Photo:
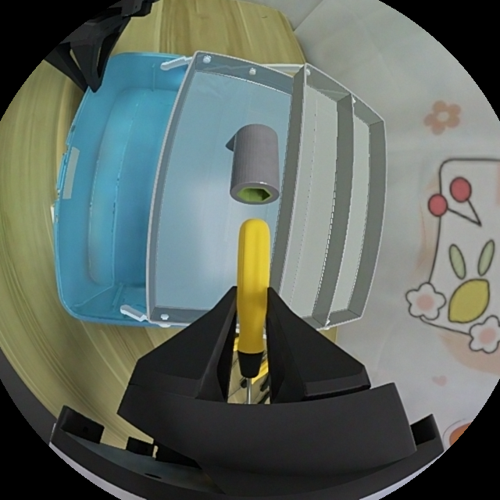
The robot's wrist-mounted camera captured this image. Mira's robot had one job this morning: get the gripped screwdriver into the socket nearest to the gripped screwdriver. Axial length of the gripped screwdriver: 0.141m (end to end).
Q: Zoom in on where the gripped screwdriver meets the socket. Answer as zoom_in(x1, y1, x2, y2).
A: zoom_in(110, 110, 330, 330)
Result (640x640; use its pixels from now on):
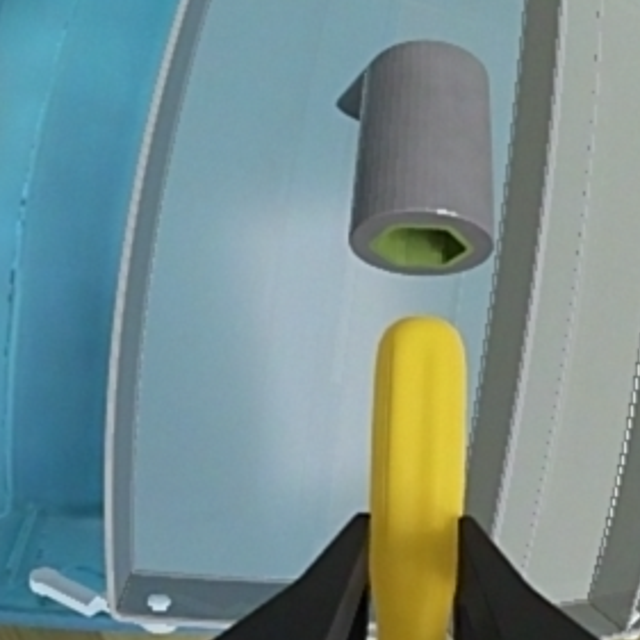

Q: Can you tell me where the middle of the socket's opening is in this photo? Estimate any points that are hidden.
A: (421, 247)

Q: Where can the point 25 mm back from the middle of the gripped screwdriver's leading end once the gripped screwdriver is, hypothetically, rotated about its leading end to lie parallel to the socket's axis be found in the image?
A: (416, 441)

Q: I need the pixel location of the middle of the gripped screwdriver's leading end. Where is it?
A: (421, 320)

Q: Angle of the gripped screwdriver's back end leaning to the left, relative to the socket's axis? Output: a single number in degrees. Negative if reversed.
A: 0

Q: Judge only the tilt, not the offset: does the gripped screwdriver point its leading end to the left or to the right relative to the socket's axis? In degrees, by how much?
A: 0 deg

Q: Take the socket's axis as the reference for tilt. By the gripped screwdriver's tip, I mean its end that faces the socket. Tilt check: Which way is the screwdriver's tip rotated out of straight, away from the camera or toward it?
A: The tip is rotated 2° toward the camera.

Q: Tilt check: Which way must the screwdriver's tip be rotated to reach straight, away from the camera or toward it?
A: The tip must be rotated 2° away from the camera.

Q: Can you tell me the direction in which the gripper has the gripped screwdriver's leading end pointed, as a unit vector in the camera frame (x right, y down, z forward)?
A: [0.03, -0.99, 0.15]

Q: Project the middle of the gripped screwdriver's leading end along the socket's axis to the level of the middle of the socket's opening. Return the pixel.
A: (423, 244)
